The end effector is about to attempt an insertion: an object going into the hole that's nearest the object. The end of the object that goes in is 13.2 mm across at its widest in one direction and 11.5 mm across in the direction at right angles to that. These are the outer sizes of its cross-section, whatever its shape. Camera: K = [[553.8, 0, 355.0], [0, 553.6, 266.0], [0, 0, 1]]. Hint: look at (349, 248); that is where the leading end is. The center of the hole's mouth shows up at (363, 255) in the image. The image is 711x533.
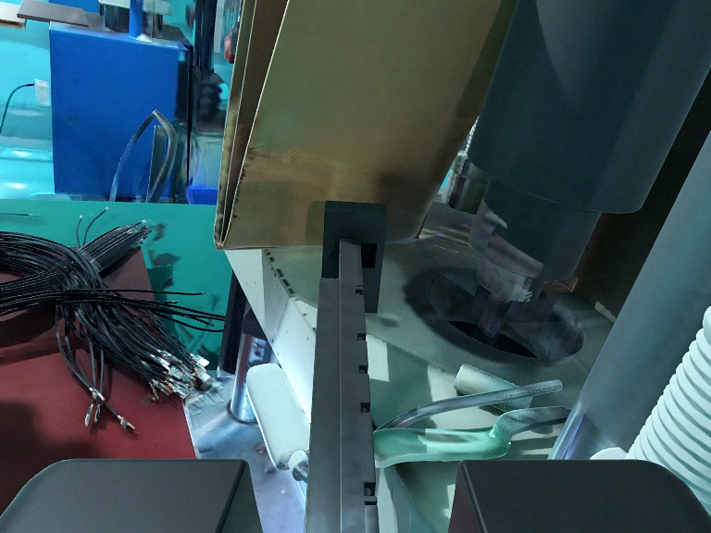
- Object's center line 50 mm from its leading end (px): (350, 298)
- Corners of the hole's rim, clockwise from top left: (352, 242), (377, 243), (374, 268), (350, 267)
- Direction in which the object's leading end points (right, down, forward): [-0.02, -0.52, 0.86]
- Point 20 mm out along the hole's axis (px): (364, 271)
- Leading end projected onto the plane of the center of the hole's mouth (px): (349, 245)
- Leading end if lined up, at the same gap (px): (363, 259)
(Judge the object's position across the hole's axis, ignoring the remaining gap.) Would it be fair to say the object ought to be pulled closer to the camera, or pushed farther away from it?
pushed
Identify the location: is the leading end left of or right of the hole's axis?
Left
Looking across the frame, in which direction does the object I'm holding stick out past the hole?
To the left.
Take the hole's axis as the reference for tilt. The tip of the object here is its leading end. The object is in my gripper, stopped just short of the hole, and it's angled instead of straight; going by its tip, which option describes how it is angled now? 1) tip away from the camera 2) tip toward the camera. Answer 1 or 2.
2
